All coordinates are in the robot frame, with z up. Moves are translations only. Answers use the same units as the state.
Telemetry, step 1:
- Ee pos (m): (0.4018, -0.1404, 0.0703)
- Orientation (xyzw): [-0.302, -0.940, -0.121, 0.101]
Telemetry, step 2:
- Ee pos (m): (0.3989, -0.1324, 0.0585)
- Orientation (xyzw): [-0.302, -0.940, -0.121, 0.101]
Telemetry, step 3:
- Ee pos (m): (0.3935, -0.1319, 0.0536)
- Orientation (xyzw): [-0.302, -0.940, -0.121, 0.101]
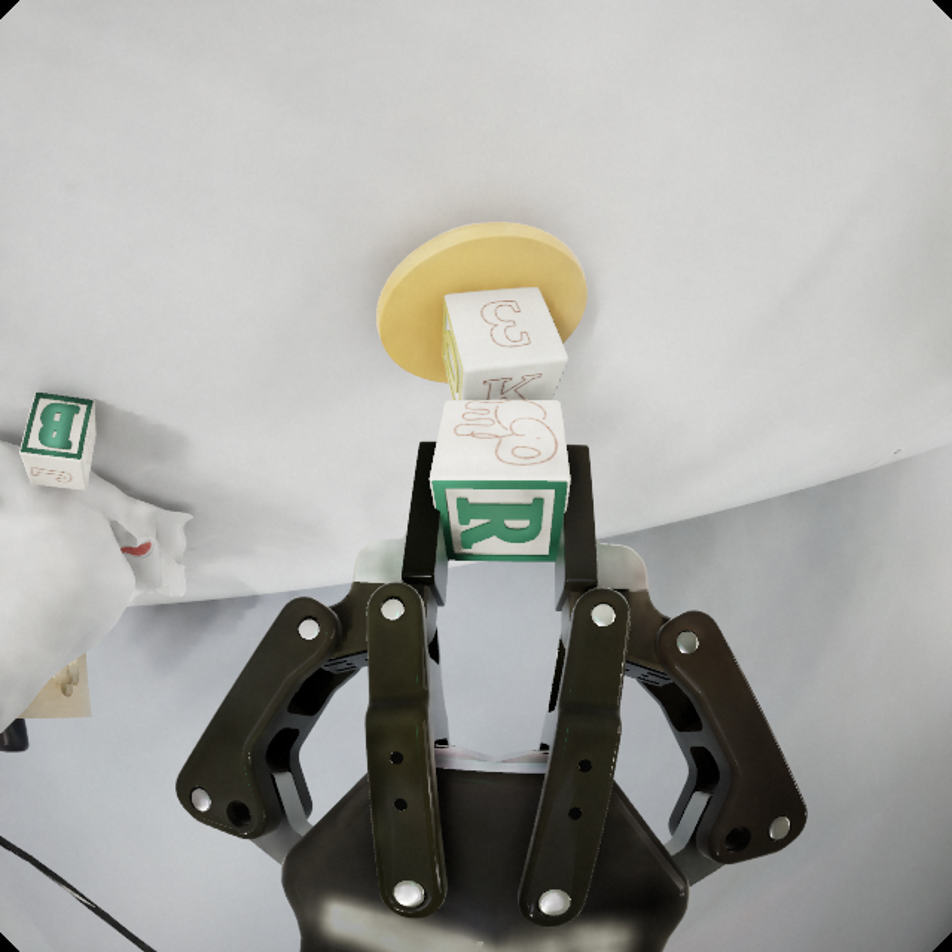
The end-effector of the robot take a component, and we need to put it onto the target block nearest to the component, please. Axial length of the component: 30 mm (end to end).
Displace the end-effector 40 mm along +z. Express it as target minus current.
(0.0000, 0.0000, 0.0400)
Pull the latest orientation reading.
[-0.302, -0.940, -0.121, 0.101]
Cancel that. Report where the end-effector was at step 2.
(0.3989, -0.1324, 0.0585)
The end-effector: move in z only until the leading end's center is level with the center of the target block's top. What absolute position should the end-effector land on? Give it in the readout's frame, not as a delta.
(0.3935, -0.1319, 0.0388)
